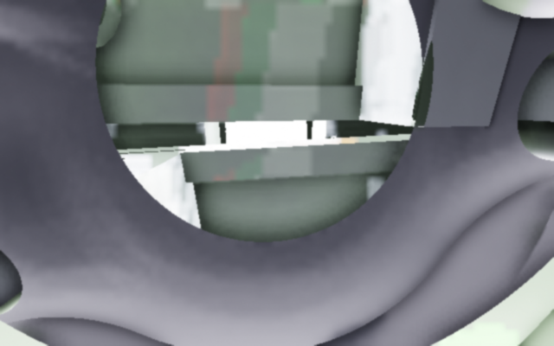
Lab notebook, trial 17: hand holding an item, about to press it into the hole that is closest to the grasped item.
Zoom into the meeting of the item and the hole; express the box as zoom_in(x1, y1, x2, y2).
zoom_in(220, 80, 320, 180)
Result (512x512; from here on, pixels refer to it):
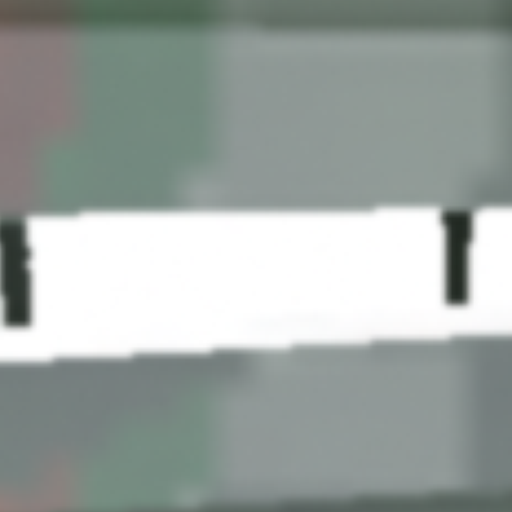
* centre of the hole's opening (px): (297, 215)
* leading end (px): (226, 216)
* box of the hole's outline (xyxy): [253, 181, 340, 247]
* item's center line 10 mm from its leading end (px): (230, 281)
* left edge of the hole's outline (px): (253, 218)
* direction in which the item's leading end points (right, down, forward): [-0.07, -0.90, 0.42]

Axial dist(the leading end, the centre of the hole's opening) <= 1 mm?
no
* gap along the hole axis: 4.1 mm
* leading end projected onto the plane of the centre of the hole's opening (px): (225, 194)
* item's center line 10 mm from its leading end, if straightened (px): (229, 273)

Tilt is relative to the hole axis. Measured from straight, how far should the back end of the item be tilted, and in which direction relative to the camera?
8.7°, toward the camera

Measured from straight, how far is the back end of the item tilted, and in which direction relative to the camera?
8.7°, away from the camera

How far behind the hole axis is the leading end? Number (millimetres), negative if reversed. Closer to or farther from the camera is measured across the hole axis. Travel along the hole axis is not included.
-4.4

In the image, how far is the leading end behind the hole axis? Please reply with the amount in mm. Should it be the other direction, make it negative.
-4.4

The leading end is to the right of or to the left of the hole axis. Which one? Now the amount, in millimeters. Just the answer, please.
left, 9.2 mm
